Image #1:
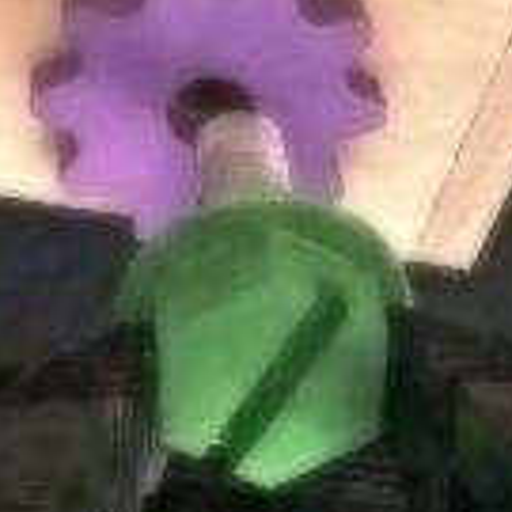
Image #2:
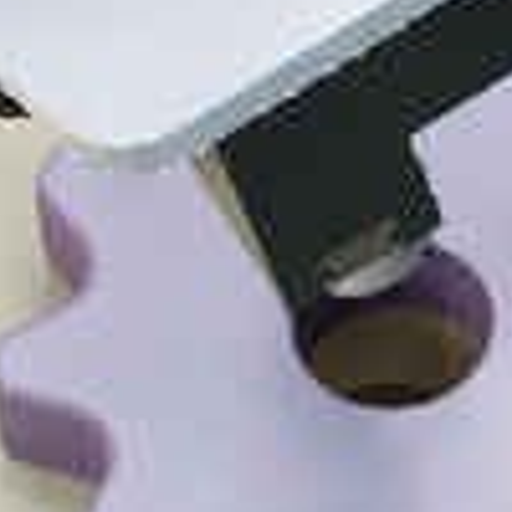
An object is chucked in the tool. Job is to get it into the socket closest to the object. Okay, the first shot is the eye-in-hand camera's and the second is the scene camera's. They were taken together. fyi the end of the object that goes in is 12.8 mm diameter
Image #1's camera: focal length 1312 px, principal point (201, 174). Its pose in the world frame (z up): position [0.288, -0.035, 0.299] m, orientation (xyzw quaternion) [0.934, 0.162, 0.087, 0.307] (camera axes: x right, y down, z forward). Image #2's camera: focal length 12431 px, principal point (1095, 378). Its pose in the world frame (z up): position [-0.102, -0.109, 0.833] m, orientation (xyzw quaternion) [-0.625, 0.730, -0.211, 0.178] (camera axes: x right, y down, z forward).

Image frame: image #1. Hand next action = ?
Swing the object's back end 9° away from the camera, pivoting on its leading end. Shift the object 4 mm left. Then slide it straight in.
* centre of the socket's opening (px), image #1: (210, 115)
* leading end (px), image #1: (242, 141)
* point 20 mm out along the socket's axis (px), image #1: (220, 197)
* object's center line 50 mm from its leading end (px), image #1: (271, 339)
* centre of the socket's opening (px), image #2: (393, 322)
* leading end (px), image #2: (357, 218)
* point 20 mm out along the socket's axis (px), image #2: (379, 157)
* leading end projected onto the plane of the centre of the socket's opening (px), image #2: (361, 277)
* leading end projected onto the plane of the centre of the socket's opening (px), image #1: (238, 113)
